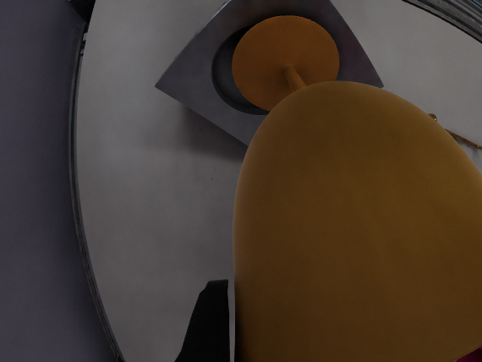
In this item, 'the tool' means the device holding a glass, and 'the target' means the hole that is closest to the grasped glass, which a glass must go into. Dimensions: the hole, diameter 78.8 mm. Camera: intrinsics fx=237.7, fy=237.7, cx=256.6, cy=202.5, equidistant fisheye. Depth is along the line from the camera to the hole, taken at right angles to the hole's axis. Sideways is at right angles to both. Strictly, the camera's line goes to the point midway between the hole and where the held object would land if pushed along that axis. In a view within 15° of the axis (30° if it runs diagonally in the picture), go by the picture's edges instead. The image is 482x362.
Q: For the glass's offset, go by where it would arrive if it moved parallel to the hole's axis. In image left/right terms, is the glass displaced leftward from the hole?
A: No

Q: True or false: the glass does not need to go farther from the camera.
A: False

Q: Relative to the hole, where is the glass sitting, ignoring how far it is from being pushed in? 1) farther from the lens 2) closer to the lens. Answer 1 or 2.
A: 2

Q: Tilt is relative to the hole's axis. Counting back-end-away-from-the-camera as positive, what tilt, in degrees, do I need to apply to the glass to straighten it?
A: 2 degrees

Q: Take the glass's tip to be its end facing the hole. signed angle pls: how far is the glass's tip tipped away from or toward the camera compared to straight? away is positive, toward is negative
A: +2°
